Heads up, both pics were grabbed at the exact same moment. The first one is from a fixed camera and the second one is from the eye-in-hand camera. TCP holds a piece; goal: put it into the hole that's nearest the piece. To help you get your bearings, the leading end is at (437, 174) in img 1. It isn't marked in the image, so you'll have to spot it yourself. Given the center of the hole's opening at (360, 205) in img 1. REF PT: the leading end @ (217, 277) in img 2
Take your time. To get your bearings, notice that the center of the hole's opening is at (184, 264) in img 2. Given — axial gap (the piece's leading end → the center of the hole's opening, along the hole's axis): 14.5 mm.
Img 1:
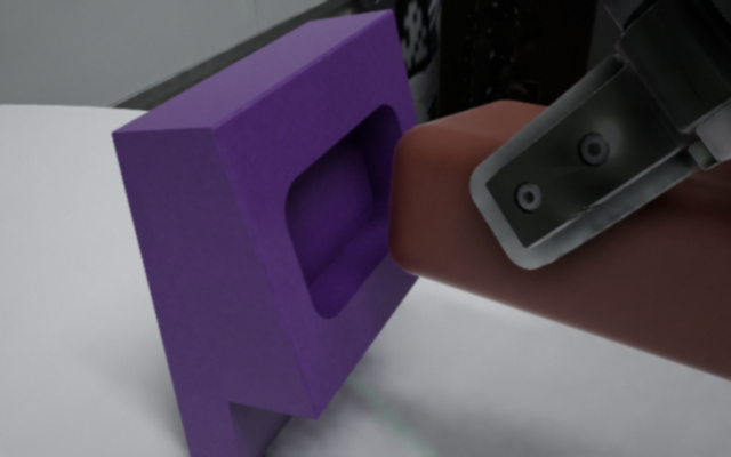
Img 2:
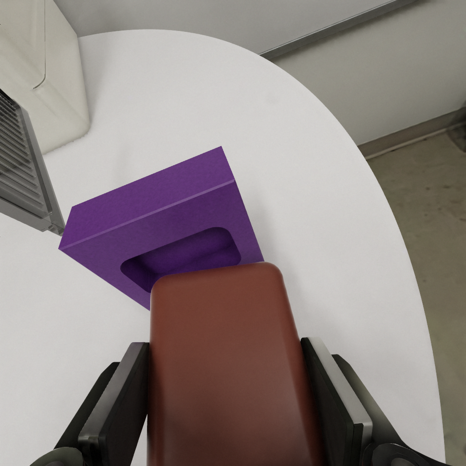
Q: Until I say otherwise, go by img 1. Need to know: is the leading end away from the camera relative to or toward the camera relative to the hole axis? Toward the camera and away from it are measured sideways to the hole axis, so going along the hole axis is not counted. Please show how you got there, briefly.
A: Img 1: leading end at (437, 174), hole at (360, 205)
Img 2: leading end at (217, 277), hole at (184, 264)
Let g be the gap along the axis, d the offset away from img 1's camera, and s the offset downward in img 1
s ≈ -7.7 mm
In img 1 it looks 19.2 mm out along the axis: 0.85 g + 0.52 d + 0.01 s = 19.2
In img 2 it looks 14.1 mm across the axis (right is positive): 0.99 d - 0.12 s = 14.1
Solving: g = 14.5 mm, d = 13.3 mm
Answer: Away
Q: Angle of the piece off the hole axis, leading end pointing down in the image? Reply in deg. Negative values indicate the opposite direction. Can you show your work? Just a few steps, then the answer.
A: Leading end at (437, 174)
50 mm back along its center line: (640, 225)
If it were straight, that would be at (650, 173)
The difference has a component of 52.1 px down in the image
At about 4.68 px/mm, that's 52.1 / 4.68 = 11.1 mm
Its rear end leans asin(11.1 / 50) = 13° that way, so its leading end points up in the image
Answer: -13
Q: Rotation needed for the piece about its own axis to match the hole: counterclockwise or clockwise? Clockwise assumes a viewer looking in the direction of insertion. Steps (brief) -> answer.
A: Across its leading end, its midline runs from (432, 226) to (442, 119)
Matched to the hole, that would run from (438, 221) to (435, 123)
So it's rolled about 14° clockwise
Answer: Counterclockwise
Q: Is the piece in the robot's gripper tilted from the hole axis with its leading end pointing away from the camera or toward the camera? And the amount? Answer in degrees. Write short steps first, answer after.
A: If it were straight, the piece would be seen about 65° from end-on
It's seen about 63° from end-on
Its rear end leans 65 - 63 = 2° toward the camera, so its leading end points away from the camera
Answer: Away, 2°
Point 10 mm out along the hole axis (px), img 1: (395, 206)
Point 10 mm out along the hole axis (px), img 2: (186, 280)
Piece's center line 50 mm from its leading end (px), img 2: (233, 407)
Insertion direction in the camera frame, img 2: [-0.23, -0.71, 0.66]
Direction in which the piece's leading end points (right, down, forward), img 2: [-0.15, -0.85, 0.50]
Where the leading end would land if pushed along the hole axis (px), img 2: (212, 253)
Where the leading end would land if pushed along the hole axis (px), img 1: (386, 175)
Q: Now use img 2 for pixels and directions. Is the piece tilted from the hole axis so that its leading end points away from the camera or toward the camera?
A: Toward
